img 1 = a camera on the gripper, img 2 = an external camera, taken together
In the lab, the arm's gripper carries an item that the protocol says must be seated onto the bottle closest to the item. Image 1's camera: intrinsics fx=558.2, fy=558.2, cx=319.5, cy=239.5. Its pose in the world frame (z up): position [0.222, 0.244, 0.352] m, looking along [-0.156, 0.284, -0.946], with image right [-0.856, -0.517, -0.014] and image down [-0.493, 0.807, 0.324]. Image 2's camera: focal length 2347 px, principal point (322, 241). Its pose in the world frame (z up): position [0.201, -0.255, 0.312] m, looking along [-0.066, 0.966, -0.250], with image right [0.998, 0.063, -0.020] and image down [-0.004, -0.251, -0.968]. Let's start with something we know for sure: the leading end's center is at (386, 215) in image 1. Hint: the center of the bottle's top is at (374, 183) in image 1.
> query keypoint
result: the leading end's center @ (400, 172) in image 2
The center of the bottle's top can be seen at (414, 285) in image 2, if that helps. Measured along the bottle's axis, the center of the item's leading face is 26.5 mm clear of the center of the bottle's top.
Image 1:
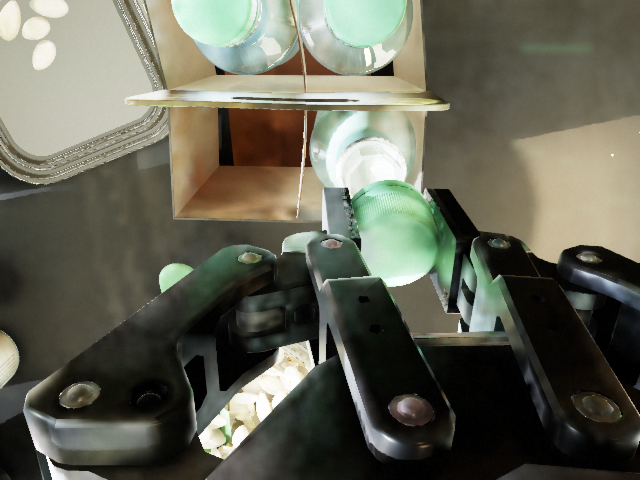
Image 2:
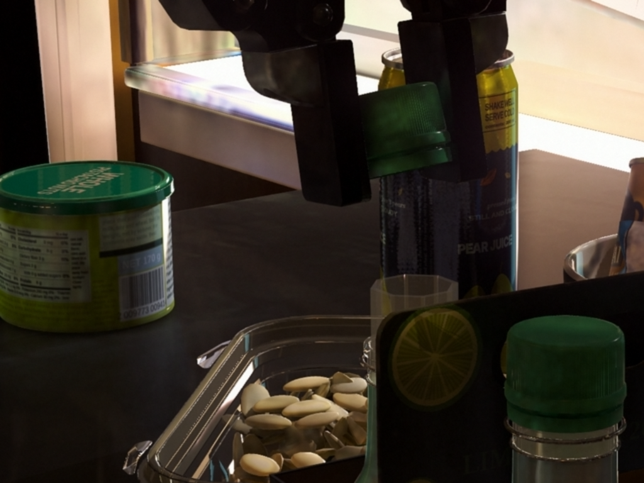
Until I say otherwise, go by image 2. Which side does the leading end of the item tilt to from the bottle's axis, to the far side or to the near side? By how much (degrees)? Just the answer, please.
14° to the near side
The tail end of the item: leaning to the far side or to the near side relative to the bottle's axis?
Far side
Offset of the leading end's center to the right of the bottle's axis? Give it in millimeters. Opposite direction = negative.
-3.0
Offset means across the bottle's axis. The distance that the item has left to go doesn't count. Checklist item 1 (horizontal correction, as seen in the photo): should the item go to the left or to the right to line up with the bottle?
Right
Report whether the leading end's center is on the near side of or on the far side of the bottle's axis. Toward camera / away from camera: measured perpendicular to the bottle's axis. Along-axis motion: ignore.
Far side
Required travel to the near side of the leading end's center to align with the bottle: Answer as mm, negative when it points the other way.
2.4
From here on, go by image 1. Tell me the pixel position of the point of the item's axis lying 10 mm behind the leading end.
(390, 234)
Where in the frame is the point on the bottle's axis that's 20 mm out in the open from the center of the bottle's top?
(379, 197)
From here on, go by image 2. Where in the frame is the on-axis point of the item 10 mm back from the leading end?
(391, 130)
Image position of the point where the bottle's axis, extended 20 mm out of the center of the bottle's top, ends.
(413, 202)
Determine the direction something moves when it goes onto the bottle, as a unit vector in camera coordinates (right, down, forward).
[0.02, 0.97, 0.25]
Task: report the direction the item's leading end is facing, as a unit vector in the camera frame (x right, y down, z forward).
[0.21, 0.98, 0.01]
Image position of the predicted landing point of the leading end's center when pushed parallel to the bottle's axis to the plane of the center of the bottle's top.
(401, 282)
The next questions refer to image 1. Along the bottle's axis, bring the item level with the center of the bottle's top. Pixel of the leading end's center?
(378, 193)
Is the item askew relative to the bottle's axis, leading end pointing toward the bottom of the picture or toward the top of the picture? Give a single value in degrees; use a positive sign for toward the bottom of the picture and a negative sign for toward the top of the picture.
-17
